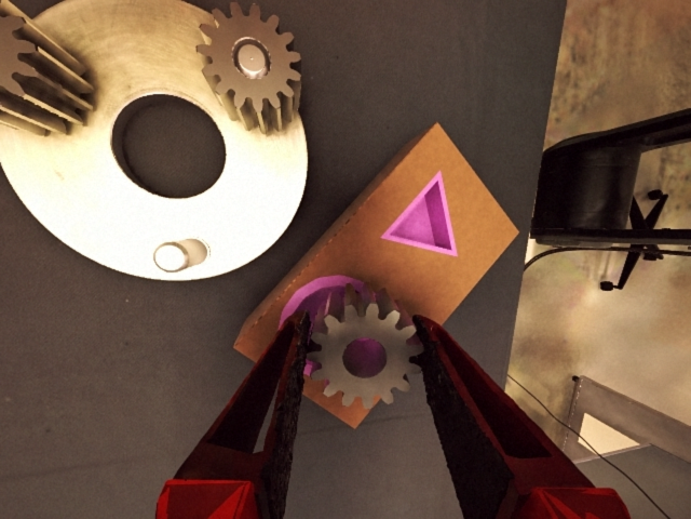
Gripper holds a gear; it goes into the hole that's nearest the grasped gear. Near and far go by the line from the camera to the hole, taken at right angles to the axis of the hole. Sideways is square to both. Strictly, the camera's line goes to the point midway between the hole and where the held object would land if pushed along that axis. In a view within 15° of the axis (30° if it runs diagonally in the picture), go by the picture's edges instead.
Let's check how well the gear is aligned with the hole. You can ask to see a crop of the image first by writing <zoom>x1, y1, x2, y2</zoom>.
<zoom>230, 210, 450, 430</zoom>
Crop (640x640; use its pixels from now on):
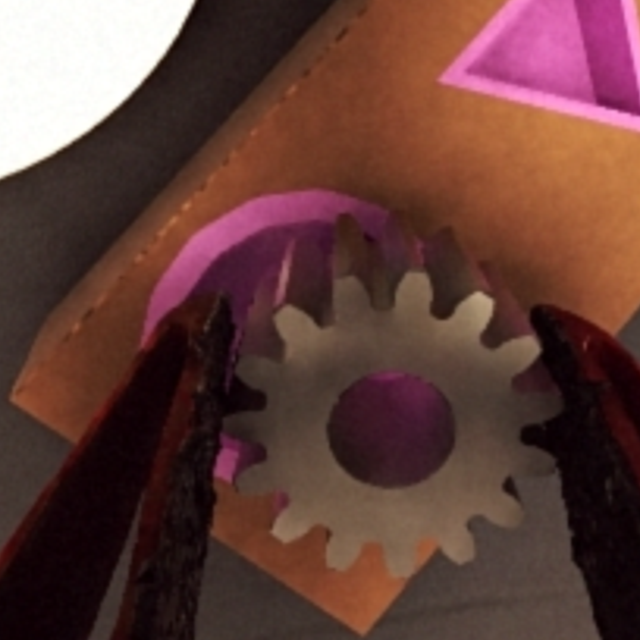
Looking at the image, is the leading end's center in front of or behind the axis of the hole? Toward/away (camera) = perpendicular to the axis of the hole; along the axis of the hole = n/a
in front
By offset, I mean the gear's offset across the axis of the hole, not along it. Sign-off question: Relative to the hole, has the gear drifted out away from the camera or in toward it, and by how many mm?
In toward the camera, 2 mm
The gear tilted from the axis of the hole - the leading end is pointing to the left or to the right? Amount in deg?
14 deg right
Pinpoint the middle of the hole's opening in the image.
[303, 344]
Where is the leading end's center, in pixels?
[380, 335]
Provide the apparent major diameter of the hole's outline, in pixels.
258
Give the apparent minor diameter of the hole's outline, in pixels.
233
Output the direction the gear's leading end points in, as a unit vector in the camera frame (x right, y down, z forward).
[0.01, -0.18, 0.98]
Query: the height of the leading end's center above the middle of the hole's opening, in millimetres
16
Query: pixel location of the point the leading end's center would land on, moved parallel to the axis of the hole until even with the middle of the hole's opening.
[352, 299]
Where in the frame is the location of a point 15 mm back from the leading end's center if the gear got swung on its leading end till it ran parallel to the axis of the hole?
[412, 379]
